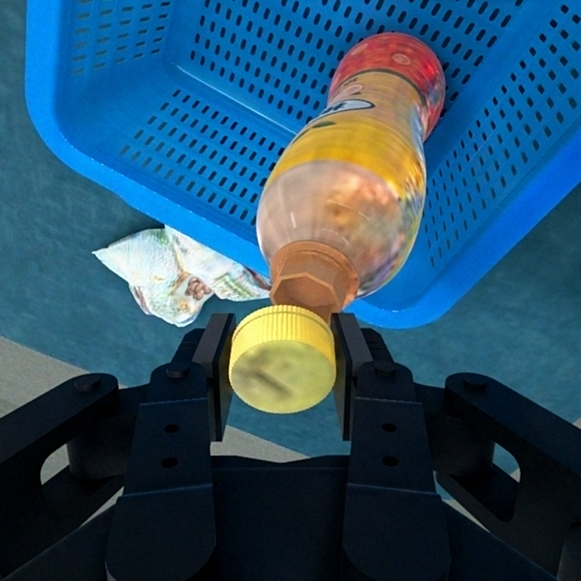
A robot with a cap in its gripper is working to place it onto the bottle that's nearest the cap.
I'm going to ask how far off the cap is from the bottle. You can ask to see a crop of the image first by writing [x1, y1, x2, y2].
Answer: [200, 220, 380, 400]
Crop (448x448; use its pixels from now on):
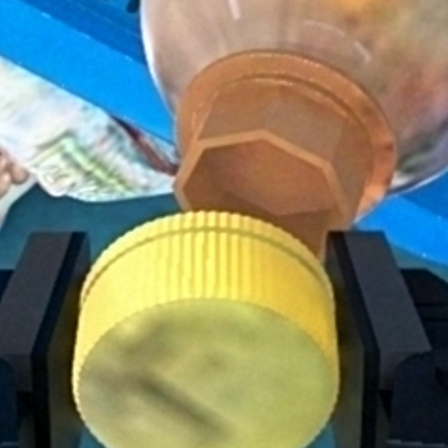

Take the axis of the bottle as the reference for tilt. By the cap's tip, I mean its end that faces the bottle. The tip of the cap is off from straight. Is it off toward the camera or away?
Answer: away

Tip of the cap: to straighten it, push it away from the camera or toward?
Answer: Toward

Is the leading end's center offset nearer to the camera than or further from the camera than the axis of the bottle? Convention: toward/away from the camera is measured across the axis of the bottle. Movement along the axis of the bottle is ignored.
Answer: nearer

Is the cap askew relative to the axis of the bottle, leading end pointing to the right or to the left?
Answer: left
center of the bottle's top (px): (260, 203)
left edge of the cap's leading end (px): (82, 286)
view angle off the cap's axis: 41°
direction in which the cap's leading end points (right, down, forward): [-0.01, -0.58, 0.82]
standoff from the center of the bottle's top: 22.3 mm
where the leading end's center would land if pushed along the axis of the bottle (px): (253, 192)
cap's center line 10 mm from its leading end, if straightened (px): (183, 374)
